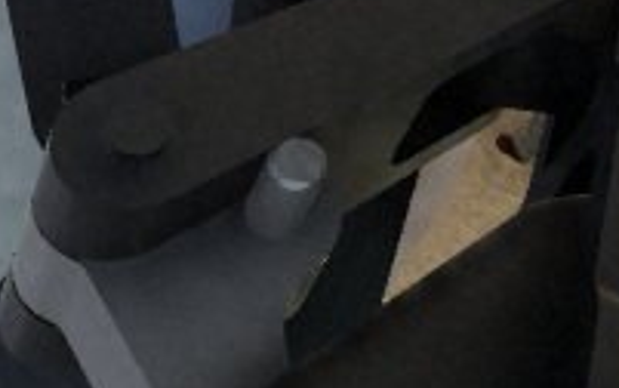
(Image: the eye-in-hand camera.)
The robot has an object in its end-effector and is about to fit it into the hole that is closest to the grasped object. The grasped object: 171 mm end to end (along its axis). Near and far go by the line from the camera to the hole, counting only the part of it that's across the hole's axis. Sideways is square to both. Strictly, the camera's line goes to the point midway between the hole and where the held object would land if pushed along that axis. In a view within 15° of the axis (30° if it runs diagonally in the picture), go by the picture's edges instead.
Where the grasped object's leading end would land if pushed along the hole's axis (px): (523, 163)
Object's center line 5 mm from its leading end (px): (535, 147)
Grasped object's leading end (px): (526, 158)
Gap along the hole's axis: 2 mm
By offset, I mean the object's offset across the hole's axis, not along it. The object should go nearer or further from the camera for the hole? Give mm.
Further, 2 mm.
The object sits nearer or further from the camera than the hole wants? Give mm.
Nearer, 2 mm.
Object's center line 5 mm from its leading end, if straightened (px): (534, 146)
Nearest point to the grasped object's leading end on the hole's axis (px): (524, 147)
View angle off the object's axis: 35°
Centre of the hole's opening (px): (521, 152)
